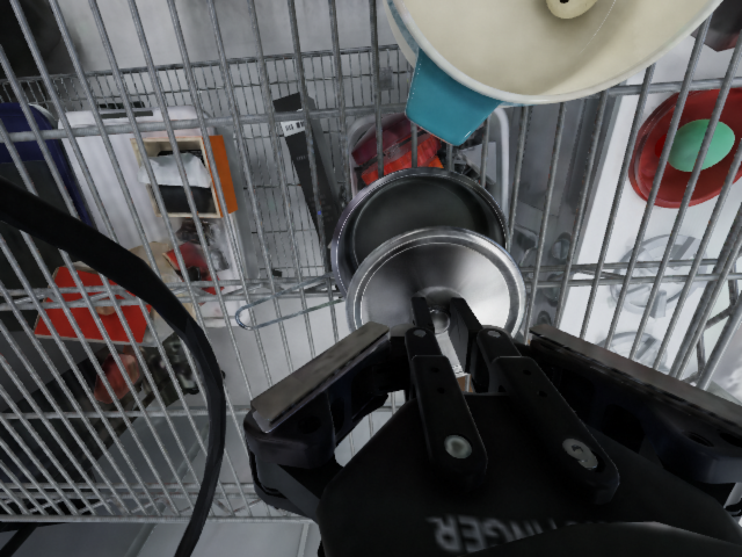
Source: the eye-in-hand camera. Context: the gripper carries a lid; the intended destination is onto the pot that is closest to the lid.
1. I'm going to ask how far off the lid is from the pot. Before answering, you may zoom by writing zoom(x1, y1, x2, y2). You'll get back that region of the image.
zoom(280, 20, 690, 430)
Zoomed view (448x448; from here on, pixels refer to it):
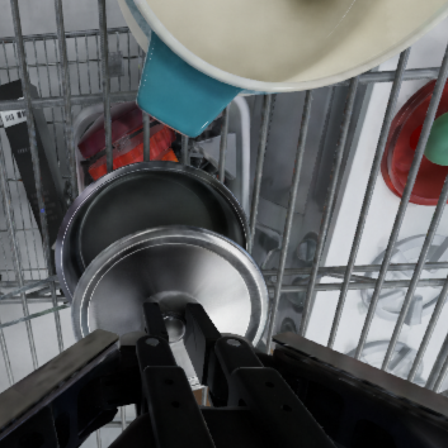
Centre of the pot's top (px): (152, 263)
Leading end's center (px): (167, 318)
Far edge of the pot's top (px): (175, 341)
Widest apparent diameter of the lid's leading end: 199 px
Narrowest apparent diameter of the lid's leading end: 167 px
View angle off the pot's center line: 22.4°
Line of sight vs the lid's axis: 32.5°
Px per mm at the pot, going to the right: 2.0
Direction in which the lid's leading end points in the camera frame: [0.05, -0.43, 0.90]
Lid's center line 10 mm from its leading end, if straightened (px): (171, 329)

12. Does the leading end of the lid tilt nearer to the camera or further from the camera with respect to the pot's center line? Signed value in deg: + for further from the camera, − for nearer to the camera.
-0.6

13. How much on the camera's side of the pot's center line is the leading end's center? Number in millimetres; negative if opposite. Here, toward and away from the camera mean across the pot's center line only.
-27

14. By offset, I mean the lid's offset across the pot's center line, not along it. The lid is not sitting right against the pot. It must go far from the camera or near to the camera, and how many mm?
Near to the camera, by 27 mm.
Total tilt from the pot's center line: 0.9°
